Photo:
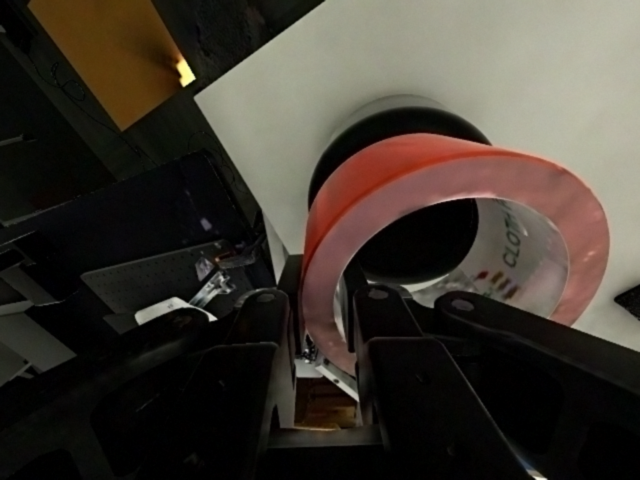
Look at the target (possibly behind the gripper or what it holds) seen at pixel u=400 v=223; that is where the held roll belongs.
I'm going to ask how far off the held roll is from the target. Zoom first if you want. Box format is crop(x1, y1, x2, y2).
crop(260, 40, 640, 420)
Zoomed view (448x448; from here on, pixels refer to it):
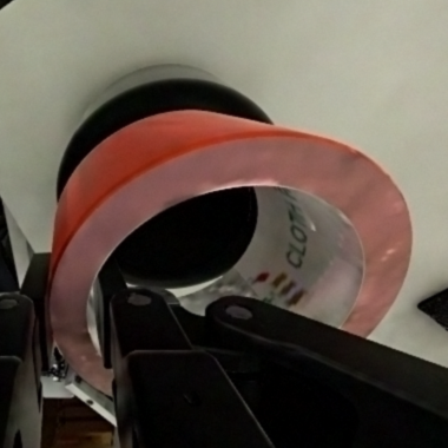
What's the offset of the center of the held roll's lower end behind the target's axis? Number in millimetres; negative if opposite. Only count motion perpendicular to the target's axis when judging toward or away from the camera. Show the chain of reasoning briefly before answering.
Leading end at [167, 232], target at [165, 215]
Gap along the axis ≈ 19.8 mm
Pushed straight on, it lands at [164, 212]
Its miss has a component of 3.5 px toward the viewer
Scale that way ≈ 1.79 px/mm
Offset = 3.5 / 1.79 = 2.0 mm
Final answer: -2.0
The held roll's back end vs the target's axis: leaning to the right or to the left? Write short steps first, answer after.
Leading end at [167, 232]
30 mm back along its center line: [194, 273]
If it were straight, that would be at [174, 276]
The difference has a component of 19.4 px to the right
At about 3.05 px/mm, that's 19.4 / 3.05 = 6.4 mm
Its back end leans asin(6.4 / 30) = 12° that way, so its leading end points to the left
Final answer: Right
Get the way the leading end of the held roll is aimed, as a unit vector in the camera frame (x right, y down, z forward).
[-0.01, -0.48, 0.88]
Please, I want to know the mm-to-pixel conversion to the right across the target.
2.1
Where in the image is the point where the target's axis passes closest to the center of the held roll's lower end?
[168, 236]
